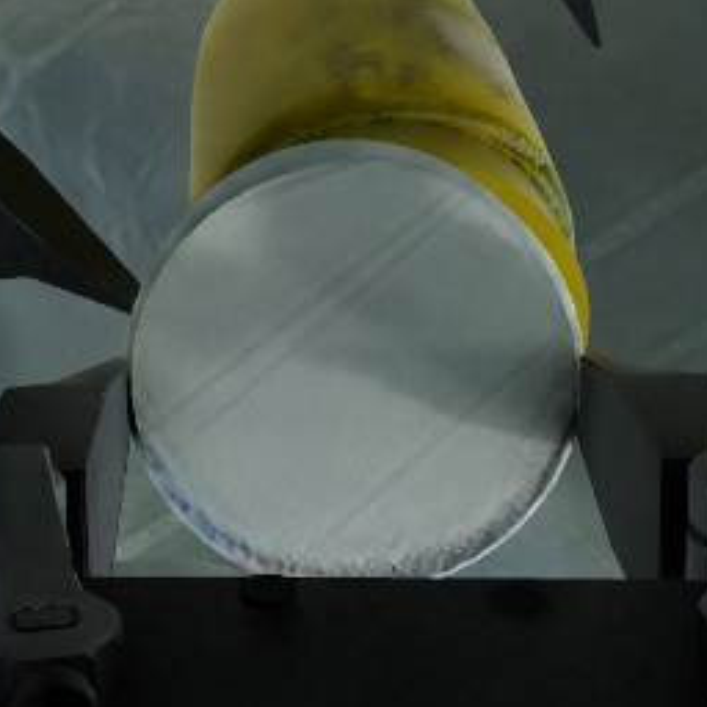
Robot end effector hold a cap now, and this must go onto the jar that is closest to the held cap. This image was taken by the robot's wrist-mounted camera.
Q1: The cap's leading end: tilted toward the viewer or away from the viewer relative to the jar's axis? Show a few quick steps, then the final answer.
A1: If it were straight, the cap would be seen about 31° from end-on
It's seen about 18° from end-on
Its rear end leans 31 - 18 = 13° toward the viewer, so its leading end points away from the viewer
So: Away

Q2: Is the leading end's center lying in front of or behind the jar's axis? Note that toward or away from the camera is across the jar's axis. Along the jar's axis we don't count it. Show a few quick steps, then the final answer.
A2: Leading end at (347, 344), jar at (397, 332)
Gap along the axis ≈ 7.1 mm
Pushed straight on, it lands at (343, 318)
Its miss has a component of 21.8 px toward the viewer
Scale that way ≈ 6.21 px/mm
Offset = 21.8 / 6.21 = 3.5 mm
So: In front
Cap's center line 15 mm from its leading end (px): (351, 380)
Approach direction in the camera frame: [0.01, -0.40, 0.92]
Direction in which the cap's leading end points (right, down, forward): [0.05, -0.18, 0.98]
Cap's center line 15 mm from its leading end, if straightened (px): (355, 404)
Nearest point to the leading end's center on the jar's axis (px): (402, 358)
